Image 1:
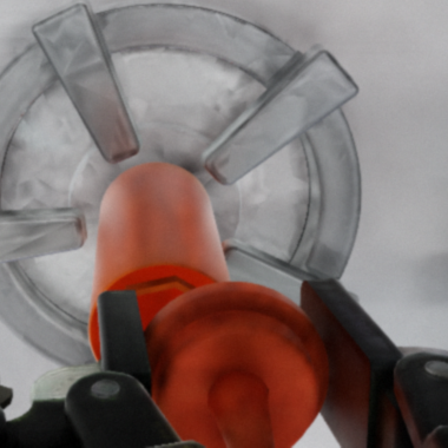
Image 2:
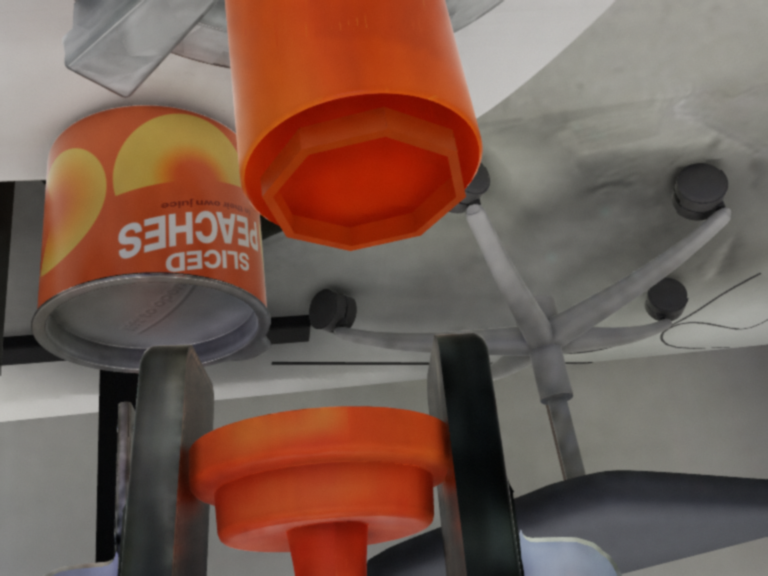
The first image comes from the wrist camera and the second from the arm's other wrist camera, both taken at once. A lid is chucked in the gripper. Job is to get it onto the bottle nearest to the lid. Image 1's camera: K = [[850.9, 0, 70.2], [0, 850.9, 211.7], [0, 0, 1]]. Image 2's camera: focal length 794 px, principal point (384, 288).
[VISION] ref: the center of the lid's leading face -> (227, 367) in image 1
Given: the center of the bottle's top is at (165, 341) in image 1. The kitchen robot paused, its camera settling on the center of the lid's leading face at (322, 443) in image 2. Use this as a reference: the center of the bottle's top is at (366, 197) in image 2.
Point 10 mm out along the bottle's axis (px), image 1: (167, 363)
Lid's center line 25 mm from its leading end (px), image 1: (255, 439)
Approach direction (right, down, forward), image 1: [0.05, -0.33, 0.94]
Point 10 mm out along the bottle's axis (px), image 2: (376, 257)
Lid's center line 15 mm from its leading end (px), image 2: (327, 558)
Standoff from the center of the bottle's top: 31.7 mm
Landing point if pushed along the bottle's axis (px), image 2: (301, 244)
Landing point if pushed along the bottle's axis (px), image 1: (210, 295)
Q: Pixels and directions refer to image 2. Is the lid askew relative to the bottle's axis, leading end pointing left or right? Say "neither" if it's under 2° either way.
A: Right
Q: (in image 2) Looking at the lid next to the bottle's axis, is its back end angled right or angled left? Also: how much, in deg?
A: Left, 3°
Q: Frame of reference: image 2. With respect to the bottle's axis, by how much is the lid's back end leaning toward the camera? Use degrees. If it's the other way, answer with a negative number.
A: -3
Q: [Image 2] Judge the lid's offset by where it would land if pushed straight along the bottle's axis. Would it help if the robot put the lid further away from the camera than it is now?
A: No
